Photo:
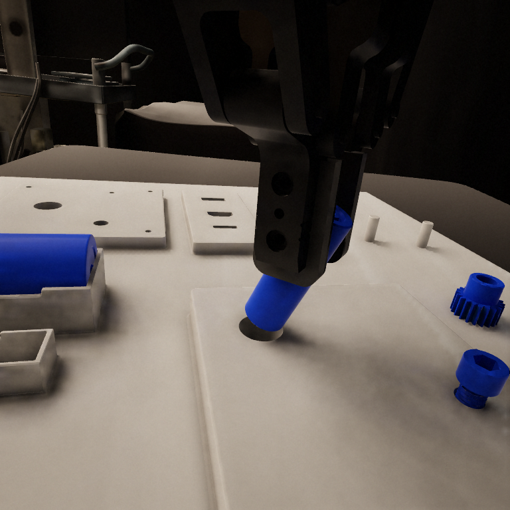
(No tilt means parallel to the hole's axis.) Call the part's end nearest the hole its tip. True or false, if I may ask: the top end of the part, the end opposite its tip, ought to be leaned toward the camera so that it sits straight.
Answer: False
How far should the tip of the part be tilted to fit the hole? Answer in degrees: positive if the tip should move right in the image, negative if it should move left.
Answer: +19°
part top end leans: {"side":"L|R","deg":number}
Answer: {"side":"R","deg":19}
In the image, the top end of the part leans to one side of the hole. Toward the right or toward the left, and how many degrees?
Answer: Toward the right, 19°
